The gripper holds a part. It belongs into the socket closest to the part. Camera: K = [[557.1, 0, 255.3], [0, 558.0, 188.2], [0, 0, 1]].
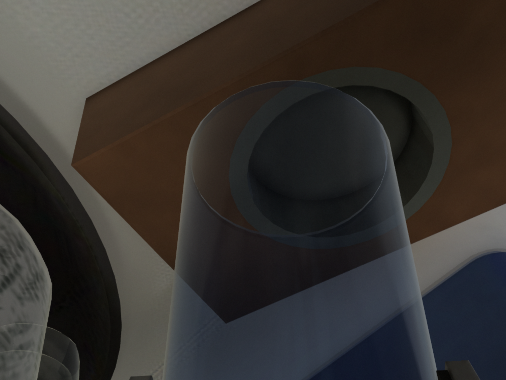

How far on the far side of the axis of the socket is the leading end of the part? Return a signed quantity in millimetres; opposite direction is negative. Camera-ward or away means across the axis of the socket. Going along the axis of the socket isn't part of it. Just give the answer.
-16

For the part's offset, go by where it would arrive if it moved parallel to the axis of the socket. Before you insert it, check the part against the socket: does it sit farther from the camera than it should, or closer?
Closer

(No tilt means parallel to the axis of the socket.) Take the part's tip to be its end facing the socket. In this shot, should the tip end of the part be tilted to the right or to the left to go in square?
It should be tilted to the left.

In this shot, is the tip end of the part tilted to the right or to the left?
It's tilted to the right.

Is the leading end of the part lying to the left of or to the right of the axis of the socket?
left

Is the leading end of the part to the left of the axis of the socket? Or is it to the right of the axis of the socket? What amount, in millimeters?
left, 16 mm

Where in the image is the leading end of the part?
(288, 166)

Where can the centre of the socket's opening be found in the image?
(340, 169)

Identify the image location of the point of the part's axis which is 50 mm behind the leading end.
(294, 295)

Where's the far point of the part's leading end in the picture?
(313, 233)

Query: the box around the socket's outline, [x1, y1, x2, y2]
[248, 85, 433, 237]

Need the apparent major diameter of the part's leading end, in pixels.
201 px

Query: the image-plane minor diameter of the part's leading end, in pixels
157 px

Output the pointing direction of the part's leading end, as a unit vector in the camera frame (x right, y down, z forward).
[0.01, -0.66, 0.75]

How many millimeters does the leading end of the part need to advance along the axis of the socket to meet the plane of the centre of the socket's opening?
9 mm

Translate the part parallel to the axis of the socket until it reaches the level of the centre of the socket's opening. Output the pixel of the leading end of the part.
(283, 149)

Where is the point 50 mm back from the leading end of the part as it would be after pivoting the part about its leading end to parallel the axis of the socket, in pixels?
(321, 290)

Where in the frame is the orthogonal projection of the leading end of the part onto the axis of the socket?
(347, 186)
